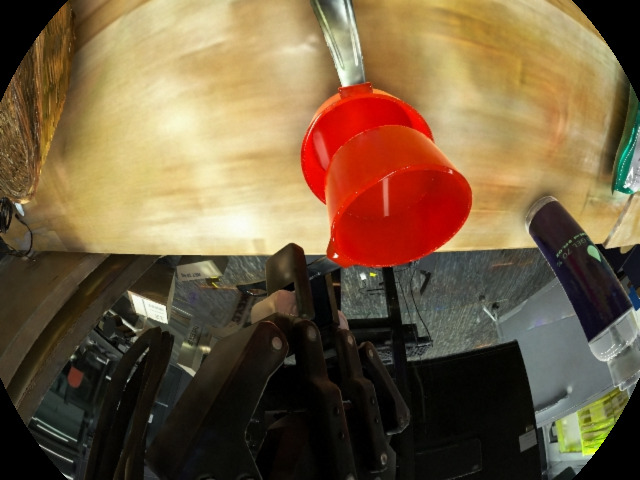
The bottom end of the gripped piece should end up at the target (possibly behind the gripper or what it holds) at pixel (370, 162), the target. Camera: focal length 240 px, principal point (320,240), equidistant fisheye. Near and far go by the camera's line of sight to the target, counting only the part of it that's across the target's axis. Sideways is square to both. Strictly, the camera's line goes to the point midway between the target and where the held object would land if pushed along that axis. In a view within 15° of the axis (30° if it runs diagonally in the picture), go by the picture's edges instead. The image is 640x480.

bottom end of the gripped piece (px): (383,177)
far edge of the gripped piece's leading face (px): (393,214)
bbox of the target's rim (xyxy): [305, 97, 432, 214]
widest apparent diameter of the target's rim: 128 px
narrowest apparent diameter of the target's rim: 116 px
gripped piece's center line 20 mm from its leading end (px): (396,206)
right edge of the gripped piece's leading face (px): (437,158)
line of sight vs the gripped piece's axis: 43 degrees
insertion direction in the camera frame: [0.05, -0.68, 0.73]
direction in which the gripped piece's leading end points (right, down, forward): [-0.11, -0.79, 0.60]
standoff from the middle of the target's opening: 11.0 mm
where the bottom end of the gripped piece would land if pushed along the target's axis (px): (380,168)
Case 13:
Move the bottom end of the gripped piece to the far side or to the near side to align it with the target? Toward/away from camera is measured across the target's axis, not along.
near side
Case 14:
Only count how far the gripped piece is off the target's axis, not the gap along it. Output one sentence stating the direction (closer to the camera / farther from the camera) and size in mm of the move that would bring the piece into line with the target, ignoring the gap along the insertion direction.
Move it 5.0 mm closer to the camera.
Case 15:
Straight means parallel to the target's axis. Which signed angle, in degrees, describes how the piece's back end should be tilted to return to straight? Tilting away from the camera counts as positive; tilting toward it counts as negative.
-13°
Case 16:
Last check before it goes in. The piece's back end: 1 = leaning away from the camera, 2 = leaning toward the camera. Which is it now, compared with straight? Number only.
1
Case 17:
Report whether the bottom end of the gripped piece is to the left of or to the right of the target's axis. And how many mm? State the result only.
4.0 mm right
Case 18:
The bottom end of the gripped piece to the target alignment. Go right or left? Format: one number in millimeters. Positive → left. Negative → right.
+4.0
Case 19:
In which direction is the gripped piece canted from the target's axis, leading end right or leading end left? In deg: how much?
4 degrees left
